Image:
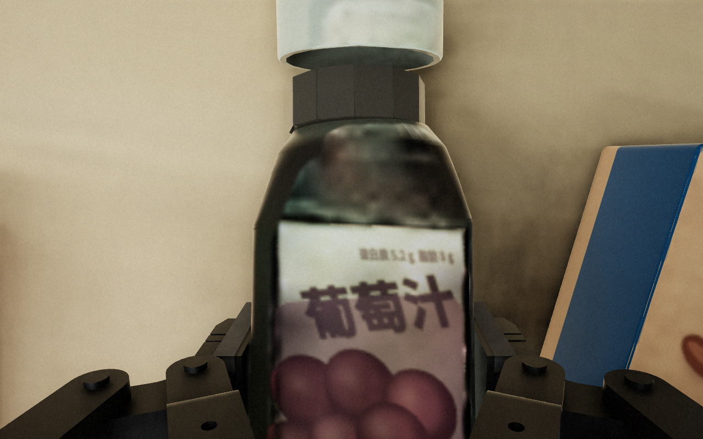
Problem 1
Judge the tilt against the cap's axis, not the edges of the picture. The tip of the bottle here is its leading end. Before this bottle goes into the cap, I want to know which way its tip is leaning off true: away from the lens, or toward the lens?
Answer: Away from the lens
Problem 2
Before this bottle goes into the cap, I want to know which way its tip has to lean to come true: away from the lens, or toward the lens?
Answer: Toward the lens
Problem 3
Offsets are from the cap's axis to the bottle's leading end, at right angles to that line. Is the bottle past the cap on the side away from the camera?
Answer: Yes
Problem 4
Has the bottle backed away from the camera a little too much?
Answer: Yes
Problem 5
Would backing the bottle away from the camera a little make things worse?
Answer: Yes
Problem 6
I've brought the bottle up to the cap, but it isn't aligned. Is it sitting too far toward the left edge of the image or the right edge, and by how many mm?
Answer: The left edge, 0.8 mm
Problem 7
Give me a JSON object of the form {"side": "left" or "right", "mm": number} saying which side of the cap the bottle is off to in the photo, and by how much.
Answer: {"side": "left", "mm": 0.8}
